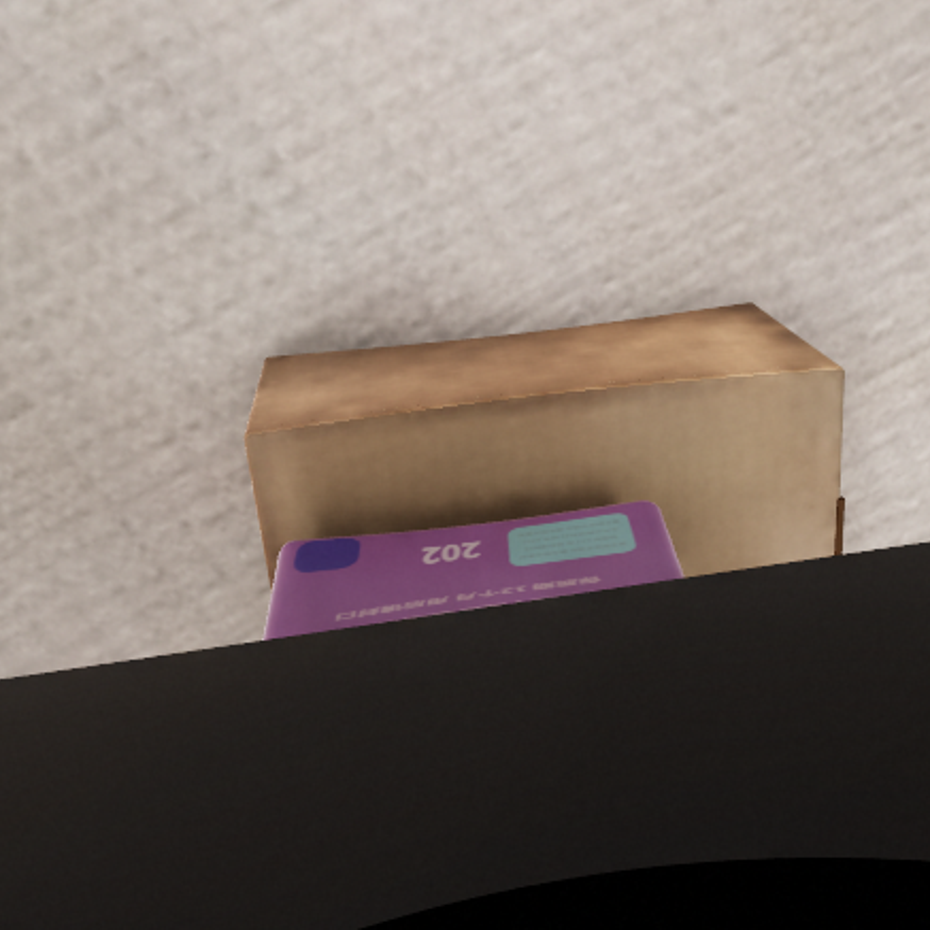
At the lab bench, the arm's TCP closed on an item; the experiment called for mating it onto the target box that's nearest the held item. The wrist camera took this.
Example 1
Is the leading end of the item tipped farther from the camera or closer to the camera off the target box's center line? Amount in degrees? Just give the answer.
Closer, 4 deg
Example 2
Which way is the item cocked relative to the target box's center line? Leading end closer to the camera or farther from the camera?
Closer
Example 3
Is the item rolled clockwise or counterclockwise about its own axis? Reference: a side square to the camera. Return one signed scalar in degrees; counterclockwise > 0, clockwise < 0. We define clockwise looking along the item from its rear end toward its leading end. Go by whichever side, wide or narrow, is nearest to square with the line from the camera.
+6
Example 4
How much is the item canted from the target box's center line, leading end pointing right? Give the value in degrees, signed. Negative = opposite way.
+4
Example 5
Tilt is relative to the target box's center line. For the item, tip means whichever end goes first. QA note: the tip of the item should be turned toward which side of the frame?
Left
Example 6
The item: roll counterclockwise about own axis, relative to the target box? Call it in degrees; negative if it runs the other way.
+4
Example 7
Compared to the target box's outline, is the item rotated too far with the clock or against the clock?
against
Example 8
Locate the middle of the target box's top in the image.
(570,607)
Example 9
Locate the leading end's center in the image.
(491,645)
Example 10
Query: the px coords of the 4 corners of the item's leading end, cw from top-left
(281,538), (653,483), (677,740), (348,789)
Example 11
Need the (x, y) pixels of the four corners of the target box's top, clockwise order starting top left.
(240,428), (852,362), (838,753), (311,831)
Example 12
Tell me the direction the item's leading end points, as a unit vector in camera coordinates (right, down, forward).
[-0.08, -0.42, 0.91]
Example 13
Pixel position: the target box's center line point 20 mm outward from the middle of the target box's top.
(587,662)
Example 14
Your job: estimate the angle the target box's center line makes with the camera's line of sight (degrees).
31 deg
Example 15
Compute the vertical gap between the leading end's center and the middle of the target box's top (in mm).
8.3 mm
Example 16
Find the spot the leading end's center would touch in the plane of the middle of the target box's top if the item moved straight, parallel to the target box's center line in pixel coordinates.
(487,623)
